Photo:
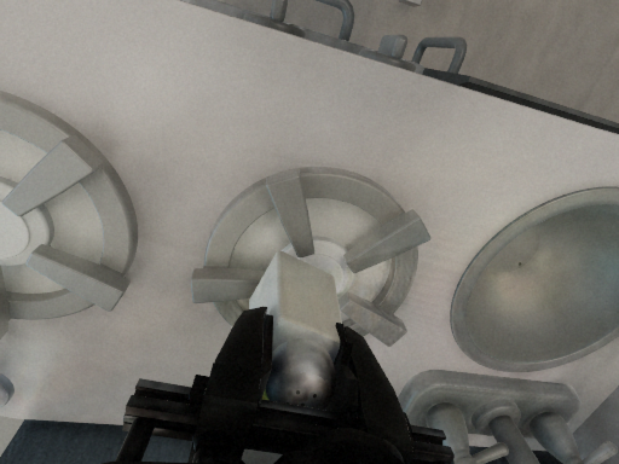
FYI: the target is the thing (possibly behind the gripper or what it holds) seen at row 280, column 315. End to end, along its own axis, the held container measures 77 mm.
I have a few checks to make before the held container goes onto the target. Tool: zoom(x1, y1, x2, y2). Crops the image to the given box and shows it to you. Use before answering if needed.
zoom(120, 94, 490, 464)
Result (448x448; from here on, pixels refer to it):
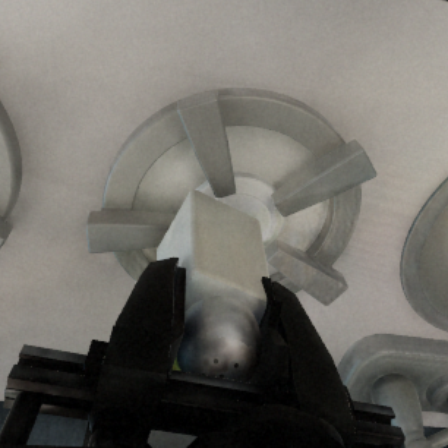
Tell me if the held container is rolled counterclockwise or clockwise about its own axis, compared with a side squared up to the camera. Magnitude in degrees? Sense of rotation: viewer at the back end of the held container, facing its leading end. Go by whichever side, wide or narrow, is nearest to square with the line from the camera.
32 deg clockwise
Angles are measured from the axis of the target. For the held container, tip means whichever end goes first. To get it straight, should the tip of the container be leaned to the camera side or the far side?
Lean it 9° to the camera side.
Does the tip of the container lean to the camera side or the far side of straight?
It leans to the far side, by 9°.
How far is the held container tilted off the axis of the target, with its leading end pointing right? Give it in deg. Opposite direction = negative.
0
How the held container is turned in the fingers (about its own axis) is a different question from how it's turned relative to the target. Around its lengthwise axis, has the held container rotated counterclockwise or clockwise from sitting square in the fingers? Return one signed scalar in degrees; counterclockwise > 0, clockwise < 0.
-13
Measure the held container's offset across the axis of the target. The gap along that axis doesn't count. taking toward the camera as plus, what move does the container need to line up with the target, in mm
-10.5 mm
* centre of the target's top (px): [236, 225]
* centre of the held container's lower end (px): [208, 236]
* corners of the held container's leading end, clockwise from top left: [191, 187], [261, 220], [223, 281], [155, 251]
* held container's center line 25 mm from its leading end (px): [210, 267]
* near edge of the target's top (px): [232, 194]
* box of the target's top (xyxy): [200, 195, 272, 254]
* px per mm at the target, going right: 2.0
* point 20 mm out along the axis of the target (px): [241, 252]
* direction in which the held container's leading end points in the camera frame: [-0.08, -0.33, 0.94]
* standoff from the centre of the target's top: 18.6 mm
